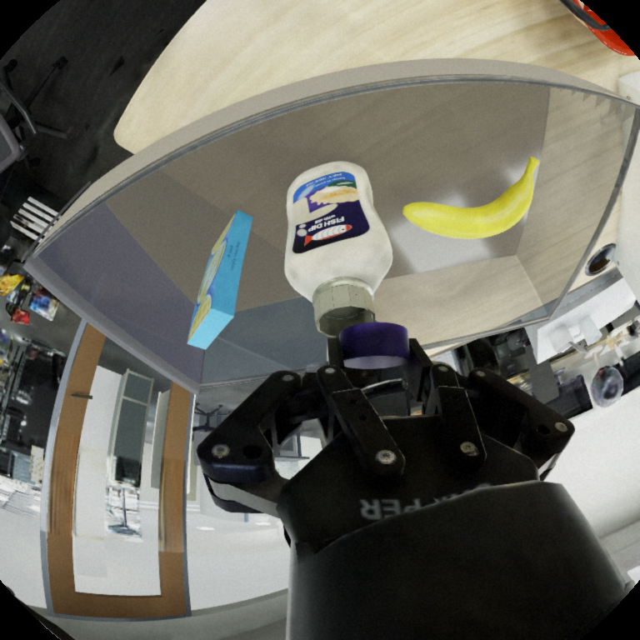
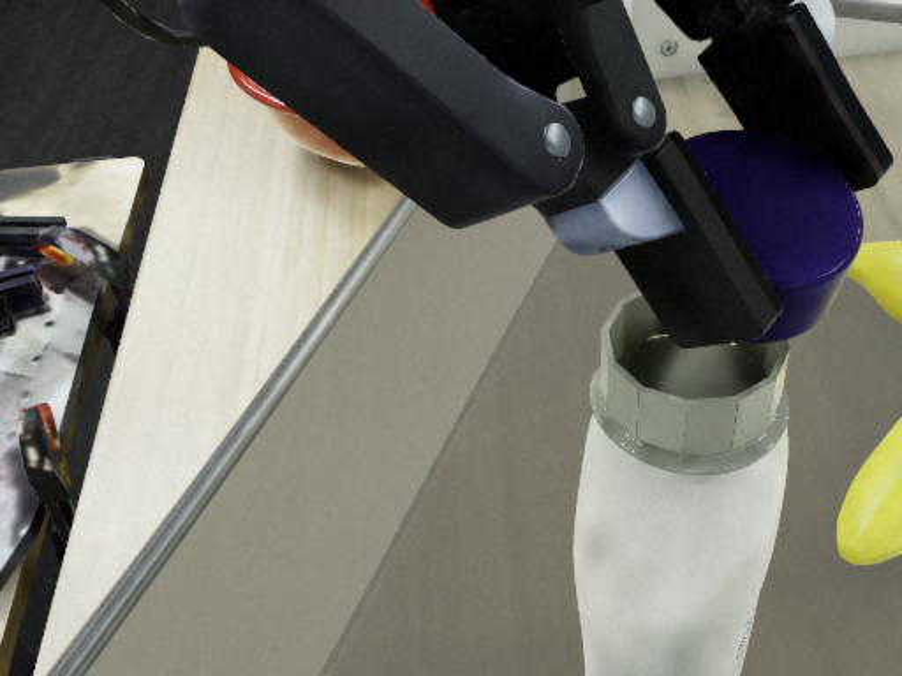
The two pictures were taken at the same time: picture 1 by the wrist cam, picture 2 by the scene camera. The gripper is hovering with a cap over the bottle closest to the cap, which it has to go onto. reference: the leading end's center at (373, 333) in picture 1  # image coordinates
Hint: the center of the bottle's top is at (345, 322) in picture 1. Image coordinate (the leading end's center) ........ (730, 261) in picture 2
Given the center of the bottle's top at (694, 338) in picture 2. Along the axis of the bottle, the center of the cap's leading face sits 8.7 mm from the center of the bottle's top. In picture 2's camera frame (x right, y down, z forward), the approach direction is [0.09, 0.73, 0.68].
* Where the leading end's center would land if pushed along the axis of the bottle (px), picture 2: (727, 294)
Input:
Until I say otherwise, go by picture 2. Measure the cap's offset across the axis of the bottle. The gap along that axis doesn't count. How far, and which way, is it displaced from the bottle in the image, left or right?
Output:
5.4 mm right
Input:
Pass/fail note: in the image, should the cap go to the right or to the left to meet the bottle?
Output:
To the left
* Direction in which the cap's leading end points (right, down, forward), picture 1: [0.01, -0.94, 0.33]
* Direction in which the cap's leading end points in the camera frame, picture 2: [-0.07, 0.57, 0.82]
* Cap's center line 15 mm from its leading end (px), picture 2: (753, 211)
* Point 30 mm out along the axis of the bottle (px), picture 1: (351, 369)
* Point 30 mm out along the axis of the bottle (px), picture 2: (705, 216)
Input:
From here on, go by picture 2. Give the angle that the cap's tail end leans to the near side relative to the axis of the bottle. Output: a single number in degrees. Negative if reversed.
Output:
9.5
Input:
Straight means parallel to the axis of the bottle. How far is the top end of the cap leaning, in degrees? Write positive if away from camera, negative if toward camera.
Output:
-9.5°
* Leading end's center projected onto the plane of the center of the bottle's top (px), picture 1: (370, 320)
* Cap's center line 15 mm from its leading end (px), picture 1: (374, 358)
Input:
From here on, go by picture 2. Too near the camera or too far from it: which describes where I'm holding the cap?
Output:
Too far from it.
